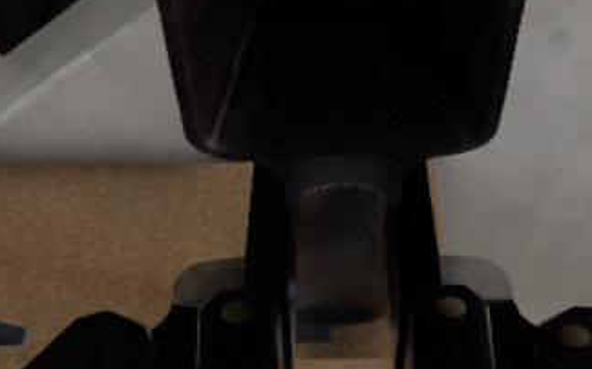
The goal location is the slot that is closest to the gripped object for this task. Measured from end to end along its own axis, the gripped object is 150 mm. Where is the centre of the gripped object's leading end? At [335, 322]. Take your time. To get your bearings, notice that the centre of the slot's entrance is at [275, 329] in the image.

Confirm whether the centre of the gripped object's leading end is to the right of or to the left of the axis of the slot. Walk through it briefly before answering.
Leading end at [335, 322], slot at [275, 329]
Gap along the axis ≈ 2.2 mm
Pushed straight in, it lands at [335, 327]
Its miss has a component of 59.3 px right
Scale that way ≈ 3.91 px/mm
Offset = 59.3 / 3.91 = 15.2 mm
Final answer: Right

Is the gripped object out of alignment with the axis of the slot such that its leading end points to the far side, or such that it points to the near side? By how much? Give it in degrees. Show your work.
If it were straight, the gripped object would be seen about 38° from end-on
It's seen about 19° from end-on
Its back end leans 38 - 19 = 19° to the near side, so its leading end points to the far side
Final answer: Far side, 19 degrees

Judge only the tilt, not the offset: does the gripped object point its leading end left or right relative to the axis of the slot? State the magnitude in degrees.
Right, 1 degree

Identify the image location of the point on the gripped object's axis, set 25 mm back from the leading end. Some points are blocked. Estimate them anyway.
[334, 287]

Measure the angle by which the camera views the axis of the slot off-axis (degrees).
37 degrees
